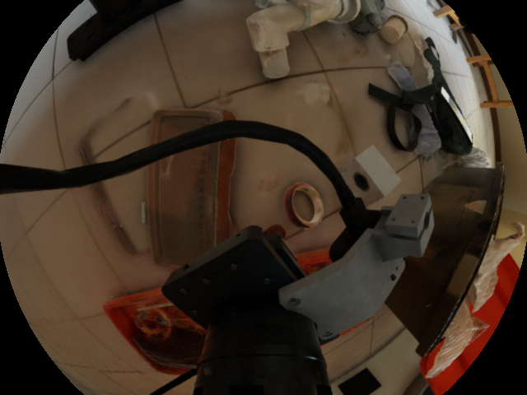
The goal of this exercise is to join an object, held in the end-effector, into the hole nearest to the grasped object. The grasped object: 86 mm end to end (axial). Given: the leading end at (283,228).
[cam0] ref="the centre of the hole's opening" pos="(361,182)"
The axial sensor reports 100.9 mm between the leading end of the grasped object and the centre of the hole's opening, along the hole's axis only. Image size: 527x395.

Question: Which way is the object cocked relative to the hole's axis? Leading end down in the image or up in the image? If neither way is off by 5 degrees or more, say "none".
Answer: none
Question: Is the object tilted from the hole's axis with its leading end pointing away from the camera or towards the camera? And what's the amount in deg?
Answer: towards, 9 degrees
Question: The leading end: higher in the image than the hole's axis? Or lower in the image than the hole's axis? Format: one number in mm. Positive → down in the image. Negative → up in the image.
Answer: -9.9
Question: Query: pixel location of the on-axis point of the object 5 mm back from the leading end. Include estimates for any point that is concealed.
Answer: (279,231)
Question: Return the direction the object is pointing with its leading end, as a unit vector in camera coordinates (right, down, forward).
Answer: [0.81, -0.59, -0.04]
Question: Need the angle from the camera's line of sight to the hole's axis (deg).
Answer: 56 degrees
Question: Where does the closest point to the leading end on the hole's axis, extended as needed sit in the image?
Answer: (289,236)
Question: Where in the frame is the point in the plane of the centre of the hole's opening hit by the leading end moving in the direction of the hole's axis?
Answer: (355,175)
